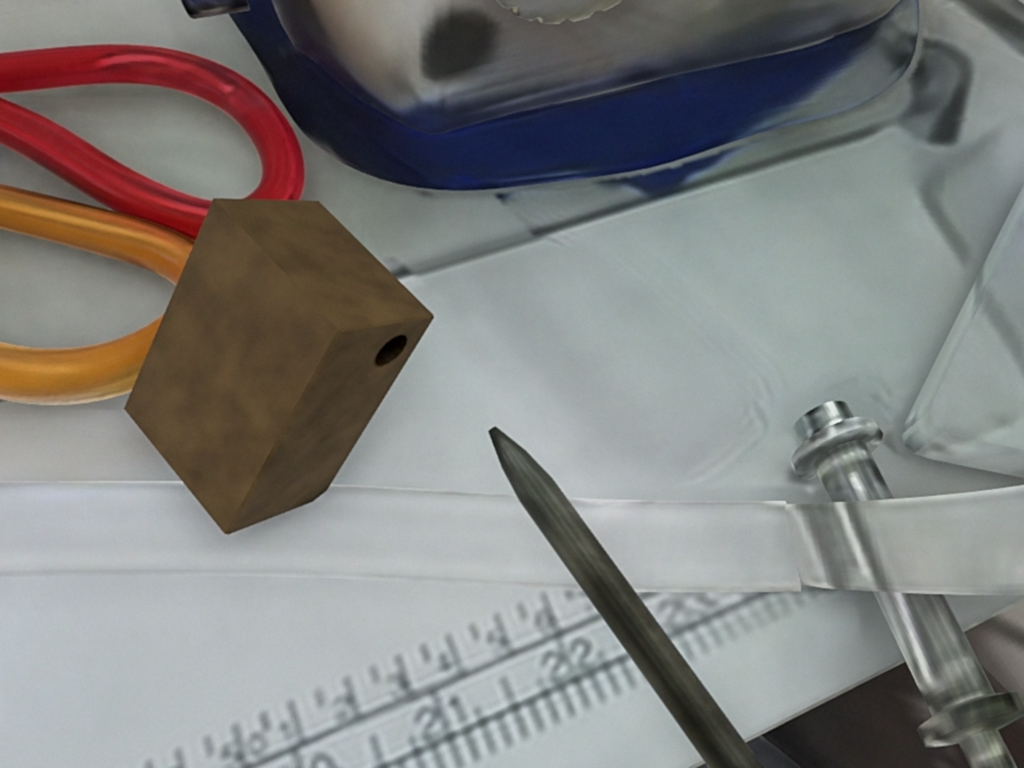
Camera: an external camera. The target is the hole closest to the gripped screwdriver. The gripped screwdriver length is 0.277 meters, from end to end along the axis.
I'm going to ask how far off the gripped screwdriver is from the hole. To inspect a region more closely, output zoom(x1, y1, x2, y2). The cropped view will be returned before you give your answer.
zoom(230, 190, 680, 640)
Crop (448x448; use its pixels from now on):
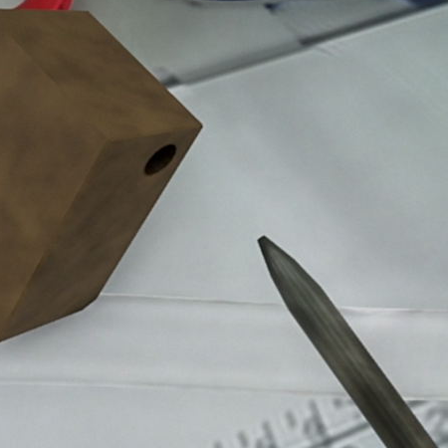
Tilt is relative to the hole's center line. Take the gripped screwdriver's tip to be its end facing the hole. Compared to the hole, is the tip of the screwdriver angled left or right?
Right.
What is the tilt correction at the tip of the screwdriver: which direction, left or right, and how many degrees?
Left, 9°
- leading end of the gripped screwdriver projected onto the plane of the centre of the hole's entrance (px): (164, 139)
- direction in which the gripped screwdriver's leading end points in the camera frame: [-0.57, -0.79, 0.23]
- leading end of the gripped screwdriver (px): (260, 237)
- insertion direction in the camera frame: [-0.68, -0.67, 0.29]
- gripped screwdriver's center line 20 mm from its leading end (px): (332, 340)
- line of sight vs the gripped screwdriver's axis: 78°
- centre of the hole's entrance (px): (160, 159)
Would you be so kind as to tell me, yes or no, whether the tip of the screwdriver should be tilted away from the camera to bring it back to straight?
Yes
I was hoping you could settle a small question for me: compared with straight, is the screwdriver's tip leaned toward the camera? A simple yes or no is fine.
Yes
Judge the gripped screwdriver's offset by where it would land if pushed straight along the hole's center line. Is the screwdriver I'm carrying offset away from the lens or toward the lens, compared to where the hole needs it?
It's offset toward the lens.
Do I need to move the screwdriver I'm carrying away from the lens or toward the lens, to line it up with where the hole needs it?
I need to move it away from the lens.
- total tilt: 10°
